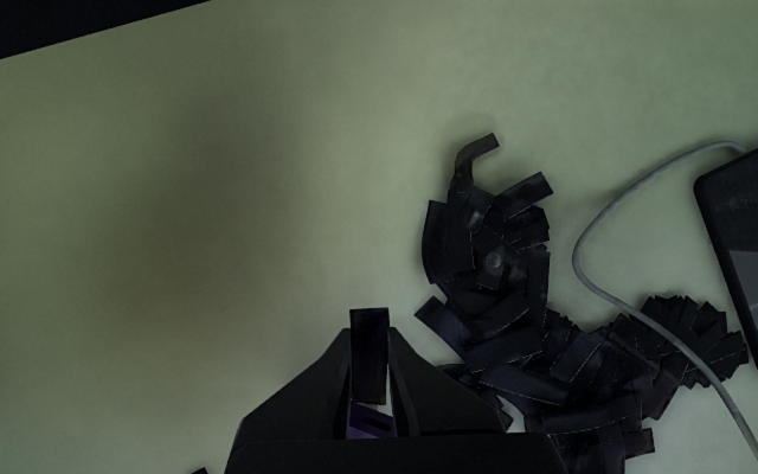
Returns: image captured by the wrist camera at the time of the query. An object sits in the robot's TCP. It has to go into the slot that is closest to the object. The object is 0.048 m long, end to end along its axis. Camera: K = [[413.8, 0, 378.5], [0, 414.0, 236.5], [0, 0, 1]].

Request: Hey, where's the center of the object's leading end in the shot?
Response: (368, 403)
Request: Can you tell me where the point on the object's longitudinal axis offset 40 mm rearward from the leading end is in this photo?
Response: (371, 325)
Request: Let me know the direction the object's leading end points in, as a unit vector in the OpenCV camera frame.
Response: [-0.04, 0.93, 0.36]
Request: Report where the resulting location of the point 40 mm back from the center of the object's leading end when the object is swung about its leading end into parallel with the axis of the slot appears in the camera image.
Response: (396, 331)
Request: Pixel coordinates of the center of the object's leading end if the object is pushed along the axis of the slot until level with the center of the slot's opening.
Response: (366, 408)
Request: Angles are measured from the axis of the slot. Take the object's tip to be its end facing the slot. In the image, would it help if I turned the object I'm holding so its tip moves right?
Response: No
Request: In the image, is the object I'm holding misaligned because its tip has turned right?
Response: Yes
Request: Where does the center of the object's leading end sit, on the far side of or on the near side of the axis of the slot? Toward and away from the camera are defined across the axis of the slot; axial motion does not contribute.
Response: Far side
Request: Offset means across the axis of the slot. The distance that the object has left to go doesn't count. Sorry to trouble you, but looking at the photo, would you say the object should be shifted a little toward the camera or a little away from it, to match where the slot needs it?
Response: toward
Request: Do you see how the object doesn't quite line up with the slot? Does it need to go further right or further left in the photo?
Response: It needs to go further right.
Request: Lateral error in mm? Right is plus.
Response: -3.6 mm
